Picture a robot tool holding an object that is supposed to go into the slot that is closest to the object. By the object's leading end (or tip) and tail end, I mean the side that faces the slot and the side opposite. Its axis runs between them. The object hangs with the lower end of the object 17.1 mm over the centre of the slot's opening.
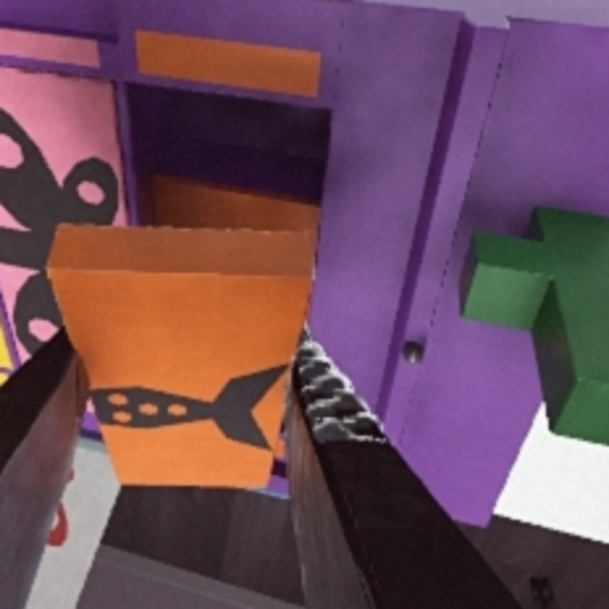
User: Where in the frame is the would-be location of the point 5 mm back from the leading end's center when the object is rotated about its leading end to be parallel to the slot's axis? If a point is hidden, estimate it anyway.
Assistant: (183, 394)
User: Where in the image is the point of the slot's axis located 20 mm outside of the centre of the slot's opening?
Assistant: (196, 377)
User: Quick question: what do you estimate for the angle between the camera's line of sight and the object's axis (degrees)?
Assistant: 68
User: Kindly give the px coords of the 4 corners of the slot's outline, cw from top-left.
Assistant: (123, 80), (334, 109), (297, 439), (155, 405)
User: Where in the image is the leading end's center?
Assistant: (191, 370)
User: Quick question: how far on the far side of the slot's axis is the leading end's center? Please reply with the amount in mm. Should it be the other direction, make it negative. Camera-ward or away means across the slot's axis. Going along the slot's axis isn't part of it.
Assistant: 3.1
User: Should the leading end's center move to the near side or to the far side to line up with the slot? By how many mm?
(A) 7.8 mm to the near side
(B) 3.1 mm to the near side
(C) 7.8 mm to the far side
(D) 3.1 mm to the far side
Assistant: B
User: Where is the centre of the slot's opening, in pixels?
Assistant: (225, 289)
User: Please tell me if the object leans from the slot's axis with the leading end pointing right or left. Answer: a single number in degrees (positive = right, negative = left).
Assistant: -14
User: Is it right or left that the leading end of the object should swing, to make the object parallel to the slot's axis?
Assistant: Right
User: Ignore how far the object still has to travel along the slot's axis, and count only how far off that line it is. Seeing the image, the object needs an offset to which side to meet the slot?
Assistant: The right
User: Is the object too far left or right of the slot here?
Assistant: left
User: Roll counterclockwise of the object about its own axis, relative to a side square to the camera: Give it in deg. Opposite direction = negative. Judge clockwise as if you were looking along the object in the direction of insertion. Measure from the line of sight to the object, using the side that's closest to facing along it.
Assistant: 3
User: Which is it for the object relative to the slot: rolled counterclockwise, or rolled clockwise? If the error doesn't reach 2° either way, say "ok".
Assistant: Clockwise
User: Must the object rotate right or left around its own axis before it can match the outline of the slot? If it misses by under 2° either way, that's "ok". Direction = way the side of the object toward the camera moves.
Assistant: Left
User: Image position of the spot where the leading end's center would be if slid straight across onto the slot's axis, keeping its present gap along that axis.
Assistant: (201, 363)
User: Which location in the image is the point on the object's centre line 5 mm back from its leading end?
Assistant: (189, 398)
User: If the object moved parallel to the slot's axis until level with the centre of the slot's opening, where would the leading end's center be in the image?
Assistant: (215, 297)
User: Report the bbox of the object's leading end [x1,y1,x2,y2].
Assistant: [57, 222, 311, 453]
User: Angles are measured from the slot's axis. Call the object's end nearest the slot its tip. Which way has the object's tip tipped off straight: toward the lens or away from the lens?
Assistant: Toward the lens, by 9°.
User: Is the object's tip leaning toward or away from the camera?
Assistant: It's leaning toward the camera.
